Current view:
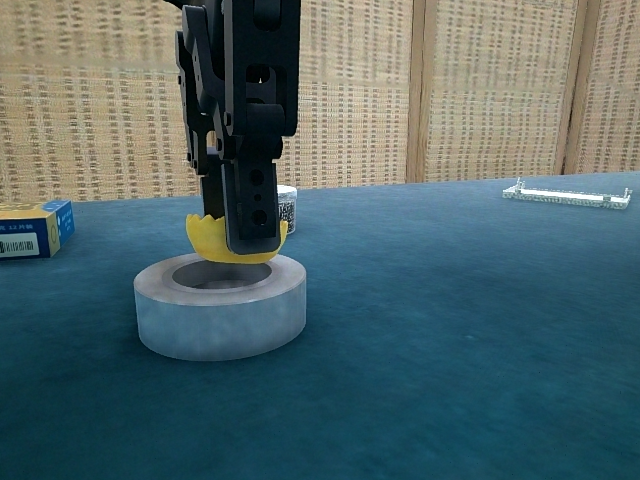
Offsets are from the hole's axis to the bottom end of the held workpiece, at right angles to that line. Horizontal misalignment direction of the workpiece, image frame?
right
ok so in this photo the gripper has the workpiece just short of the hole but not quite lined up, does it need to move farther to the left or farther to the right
farther to the left
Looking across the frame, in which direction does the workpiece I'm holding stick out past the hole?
To the right.
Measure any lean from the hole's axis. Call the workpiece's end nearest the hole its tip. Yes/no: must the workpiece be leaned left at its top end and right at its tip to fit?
yes
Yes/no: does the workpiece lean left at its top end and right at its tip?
no
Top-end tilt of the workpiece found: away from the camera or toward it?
The top end is tilted 13° away from the camera.
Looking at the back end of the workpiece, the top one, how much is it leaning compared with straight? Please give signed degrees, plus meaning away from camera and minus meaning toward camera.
+13°
